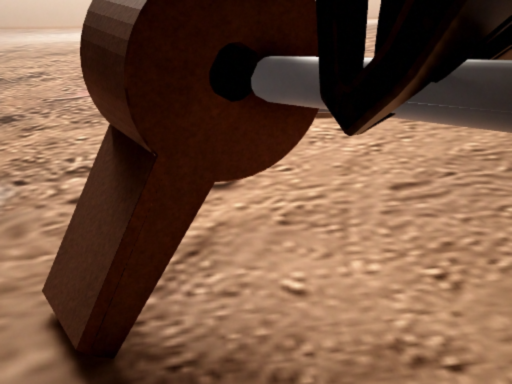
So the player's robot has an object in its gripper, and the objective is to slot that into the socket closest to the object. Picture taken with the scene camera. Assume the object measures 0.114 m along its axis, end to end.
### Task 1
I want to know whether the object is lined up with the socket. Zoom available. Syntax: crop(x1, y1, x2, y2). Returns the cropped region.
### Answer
crop(170, 0, 350, 180)
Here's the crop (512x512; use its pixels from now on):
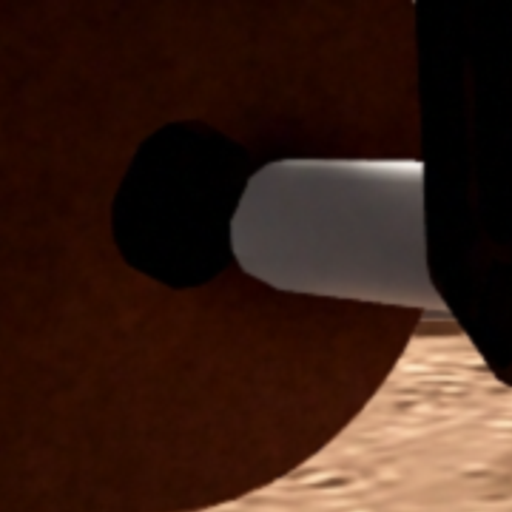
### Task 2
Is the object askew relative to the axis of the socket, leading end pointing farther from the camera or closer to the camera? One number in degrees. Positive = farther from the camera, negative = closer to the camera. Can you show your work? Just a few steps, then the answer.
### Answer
If it were straight, the object would be seen about 32° from end-on
It's seen about 29° from end-on
Its rear end leans 32 - 29 = 3° closer to the camera, so its leading end points farther from the camera
Answer: 3
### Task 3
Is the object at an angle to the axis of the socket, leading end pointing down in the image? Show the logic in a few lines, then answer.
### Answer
Leading end at (284, 225)
20 mm back along its center line: (391, 232)
If it were straight, that would be at (394, 262)
The difference has a component of 27.3 px up in the image
At about 11.03 px/mm, that's 27.3 / 11.03 = 2.5 mm
Its rear end leans asin(2.5 / 20) = 7° that way, so its leading end points down in the image
Answer: Yes
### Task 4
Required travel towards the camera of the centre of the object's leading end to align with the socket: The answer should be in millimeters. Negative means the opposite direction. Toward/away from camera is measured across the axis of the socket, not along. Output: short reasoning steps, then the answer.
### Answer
Leading end at (284, 225), socket at (186, 205)
Gap along the axis ≈ 1.0 mm
Pushed straight in, it lands at (280, 223)
Its miss has a component of 94.7 px farther from the camera
Scale that way ≈ 8.7 px/mm
Offset = 94.7 / 8.7 = 10.9 mm
Answer: 10.9
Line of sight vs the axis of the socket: 29°
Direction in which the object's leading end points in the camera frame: [-0.47, -0.17, 0.86]
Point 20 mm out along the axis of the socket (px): (289, 242)
